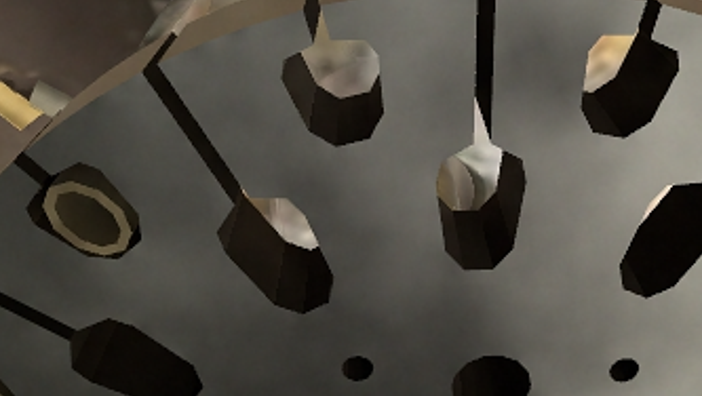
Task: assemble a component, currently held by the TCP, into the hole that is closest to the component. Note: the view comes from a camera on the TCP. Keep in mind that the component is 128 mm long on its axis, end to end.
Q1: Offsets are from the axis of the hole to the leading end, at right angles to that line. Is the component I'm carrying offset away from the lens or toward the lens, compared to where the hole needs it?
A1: It's offset toward the lens.

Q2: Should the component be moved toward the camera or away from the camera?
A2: away from the camera

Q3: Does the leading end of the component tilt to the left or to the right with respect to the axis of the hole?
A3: Right

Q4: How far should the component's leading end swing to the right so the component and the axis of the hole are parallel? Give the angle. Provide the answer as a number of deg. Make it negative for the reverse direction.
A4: -4.4
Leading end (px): (424, 186)
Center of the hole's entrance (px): (427, 201)
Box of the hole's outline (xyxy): [369, 148, 483, 251]
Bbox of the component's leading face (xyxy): [393, 157, 454, 213]
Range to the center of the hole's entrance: 17.9 cm
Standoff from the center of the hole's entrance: 3.3 mm
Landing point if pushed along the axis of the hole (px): (421, 179)
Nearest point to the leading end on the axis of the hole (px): (429, 208)
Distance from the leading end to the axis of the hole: 5.6 mm
